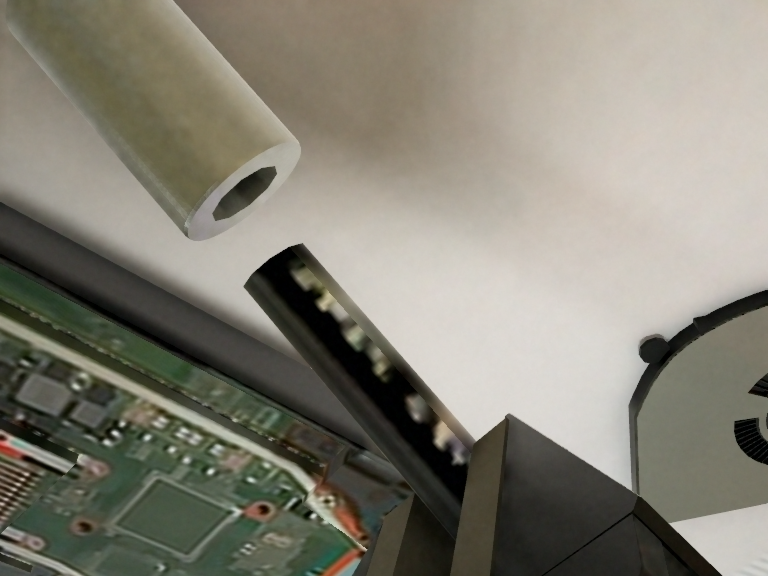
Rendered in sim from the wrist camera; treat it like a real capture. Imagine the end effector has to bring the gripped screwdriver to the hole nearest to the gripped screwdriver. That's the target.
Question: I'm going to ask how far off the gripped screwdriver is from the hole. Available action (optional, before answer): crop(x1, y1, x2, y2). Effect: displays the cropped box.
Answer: crop(30, 90, 500, 560)
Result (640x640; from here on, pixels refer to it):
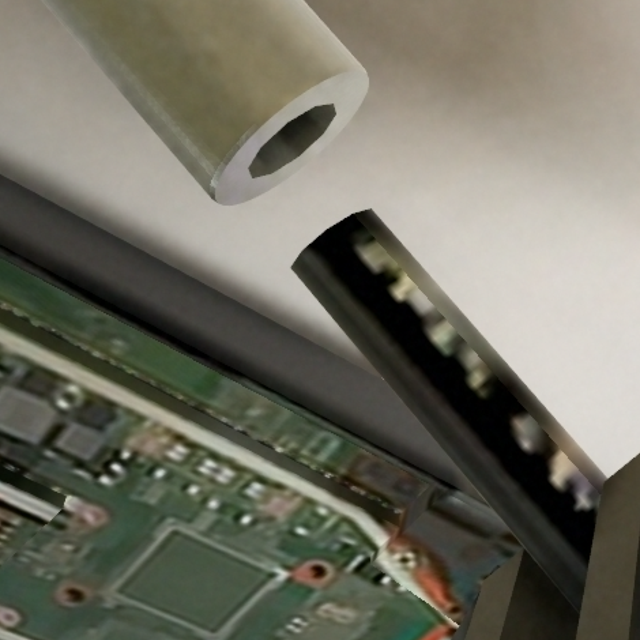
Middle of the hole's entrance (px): (294, 139)
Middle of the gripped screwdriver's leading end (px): (331, 238)
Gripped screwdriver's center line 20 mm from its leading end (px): (464, 392)
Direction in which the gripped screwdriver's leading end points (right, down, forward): [-0.66, -0.75, 0.09]
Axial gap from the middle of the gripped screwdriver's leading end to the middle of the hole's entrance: 10.9 mm
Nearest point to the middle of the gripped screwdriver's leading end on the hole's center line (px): (362, 218)
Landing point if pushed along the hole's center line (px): (261, 157)

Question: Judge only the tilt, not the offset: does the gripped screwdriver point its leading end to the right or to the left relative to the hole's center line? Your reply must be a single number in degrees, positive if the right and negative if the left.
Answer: 0.3

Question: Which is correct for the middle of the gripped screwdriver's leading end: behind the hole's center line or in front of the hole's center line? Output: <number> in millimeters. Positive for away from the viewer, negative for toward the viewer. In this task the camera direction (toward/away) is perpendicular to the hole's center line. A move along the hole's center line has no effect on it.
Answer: -2.6

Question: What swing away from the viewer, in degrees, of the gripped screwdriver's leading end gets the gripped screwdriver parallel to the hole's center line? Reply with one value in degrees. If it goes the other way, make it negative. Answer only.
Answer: 0.6

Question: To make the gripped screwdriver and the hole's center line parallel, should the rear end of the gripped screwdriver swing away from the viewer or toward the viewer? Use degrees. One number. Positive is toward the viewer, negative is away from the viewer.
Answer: 0.6
